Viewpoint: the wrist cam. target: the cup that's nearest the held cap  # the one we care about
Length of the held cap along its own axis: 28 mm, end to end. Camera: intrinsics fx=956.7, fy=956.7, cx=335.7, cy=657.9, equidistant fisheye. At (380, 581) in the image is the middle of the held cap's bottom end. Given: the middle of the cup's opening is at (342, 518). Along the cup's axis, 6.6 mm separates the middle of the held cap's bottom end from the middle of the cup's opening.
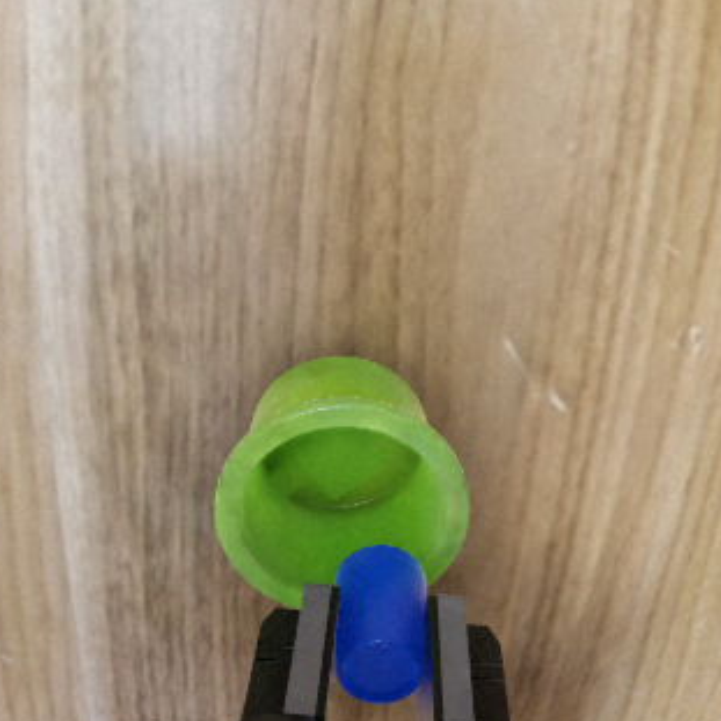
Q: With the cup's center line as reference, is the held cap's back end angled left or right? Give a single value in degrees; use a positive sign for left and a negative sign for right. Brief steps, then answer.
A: Leading end at (380, 581)
20 mm back along its center line: (380, 645)
If it were straight, that would be at (385, 647)
The difference has a component of 5.8 px left
At about 5.34 px/mm, that's 5.8 / 5.34 = 1.1 mm
Its back end leans asin(1.1 / 20) = 3° that way, so its leading end points right
Answer: 3
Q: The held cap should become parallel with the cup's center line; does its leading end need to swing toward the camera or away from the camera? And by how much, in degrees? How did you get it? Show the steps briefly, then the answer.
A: If it were straight, the held cap would be seen about 38° from end-on
It's seen about 37° from end-on
Its back end leans 38 - 37 = 1° toward the camera, so its leading end points away from the camera
Answer: 1° toward
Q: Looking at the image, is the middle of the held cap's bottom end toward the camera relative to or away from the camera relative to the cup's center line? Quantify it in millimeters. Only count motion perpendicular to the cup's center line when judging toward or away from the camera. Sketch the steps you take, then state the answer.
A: Leading end at (380, 581), cup at (342, 518)
Gap along the axis ≈ 6.6 mm
Pushed straight in, it lands at (378, 562)
Its miss has a component of 45.5 px away from the camera
Scale that way ≈ 3.95 px/mm
Offset = 45.5 / 3.95 = 11.5 mm
Answer: 11.5 mm away
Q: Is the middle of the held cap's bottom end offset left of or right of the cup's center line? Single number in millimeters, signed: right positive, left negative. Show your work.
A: Leading end at (380, 581), cup at (342, 518)
Gap along the axis ≈ 6.6 mm
Pushed straight in, it lands at (378, 562)
Its miss has a component of 33.3 px right
Scale that way ≈ 4.88 px/mm
Offset = 33.3 / 4.88 = 6.8 mm
Answer: 6.8
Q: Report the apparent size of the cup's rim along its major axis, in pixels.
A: 207
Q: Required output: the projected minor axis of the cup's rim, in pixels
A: 170
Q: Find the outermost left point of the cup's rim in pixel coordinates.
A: (239, 526)
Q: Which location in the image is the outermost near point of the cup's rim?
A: (335, 428)
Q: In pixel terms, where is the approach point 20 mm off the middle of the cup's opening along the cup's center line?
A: (344, 579)
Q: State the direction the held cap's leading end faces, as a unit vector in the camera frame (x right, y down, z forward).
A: [0.04, -0.66, 0.75]
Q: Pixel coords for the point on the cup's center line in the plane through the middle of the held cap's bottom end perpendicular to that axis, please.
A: (343, 537)
